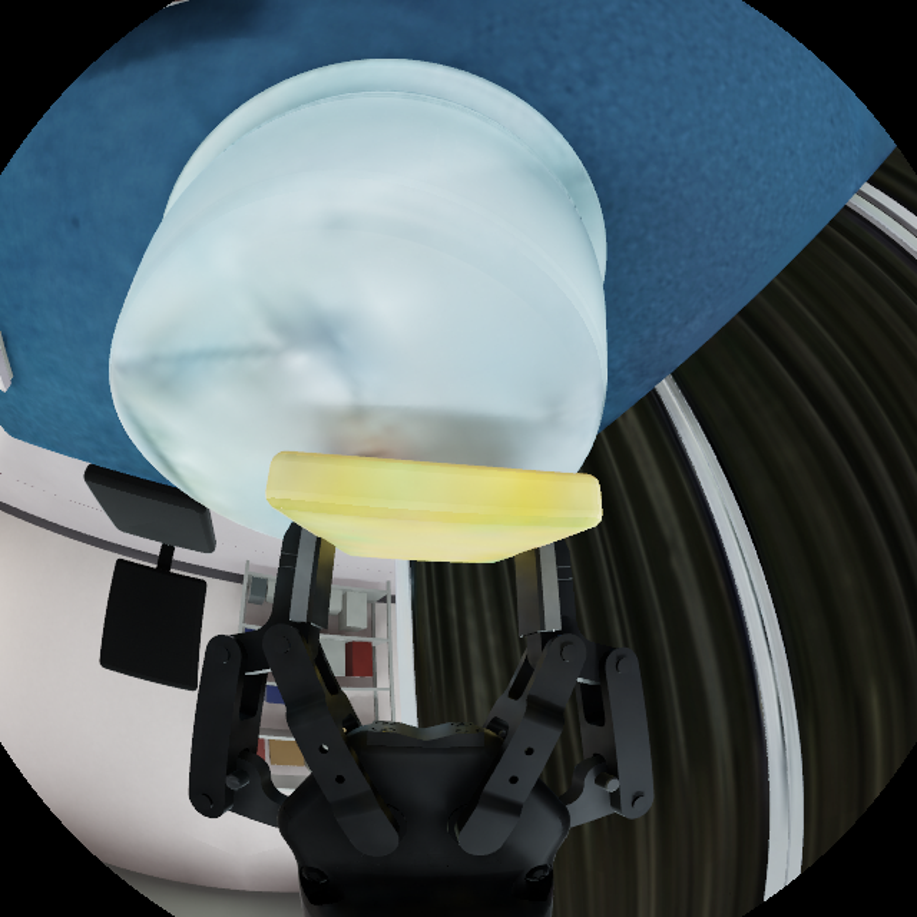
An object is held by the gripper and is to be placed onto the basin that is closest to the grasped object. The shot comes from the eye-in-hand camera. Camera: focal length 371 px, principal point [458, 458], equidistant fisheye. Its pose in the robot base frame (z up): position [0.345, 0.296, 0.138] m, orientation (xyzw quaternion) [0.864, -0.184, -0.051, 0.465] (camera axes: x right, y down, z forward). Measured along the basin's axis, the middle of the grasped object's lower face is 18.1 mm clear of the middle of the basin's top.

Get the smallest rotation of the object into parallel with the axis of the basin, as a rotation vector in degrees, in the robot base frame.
[-11, 11, 0]
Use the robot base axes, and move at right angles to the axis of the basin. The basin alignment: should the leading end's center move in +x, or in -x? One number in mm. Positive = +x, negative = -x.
-25.1
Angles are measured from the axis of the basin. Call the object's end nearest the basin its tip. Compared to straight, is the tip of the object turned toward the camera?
Yes
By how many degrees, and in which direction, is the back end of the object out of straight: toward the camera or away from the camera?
15°, away from the camera
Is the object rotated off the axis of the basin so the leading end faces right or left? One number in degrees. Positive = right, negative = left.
3
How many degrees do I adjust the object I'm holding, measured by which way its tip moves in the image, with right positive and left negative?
-3°
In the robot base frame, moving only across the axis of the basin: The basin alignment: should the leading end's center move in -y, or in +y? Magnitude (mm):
13.0 mm +y
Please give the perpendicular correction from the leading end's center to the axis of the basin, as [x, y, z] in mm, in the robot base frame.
[-25.1, 13.0, 0.0]
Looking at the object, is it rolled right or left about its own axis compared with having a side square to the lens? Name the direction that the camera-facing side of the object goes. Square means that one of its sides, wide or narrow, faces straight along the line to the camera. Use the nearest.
Right
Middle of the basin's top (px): [347, 467]
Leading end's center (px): [429, 512]
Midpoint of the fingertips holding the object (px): [428, 525]
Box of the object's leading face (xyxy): [271, 446, 607, 538]
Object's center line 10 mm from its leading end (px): [428, 542]
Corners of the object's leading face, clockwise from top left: [271, 446], [607, 468], [497, 538], [348, 530]
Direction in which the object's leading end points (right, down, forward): [0.02, -0.94, 0.35]
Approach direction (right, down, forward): [-0.08, -0.82, 0.56]
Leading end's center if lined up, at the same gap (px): [344, 513]
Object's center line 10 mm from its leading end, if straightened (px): [430, 540]
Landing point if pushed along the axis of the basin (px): [427, 466]
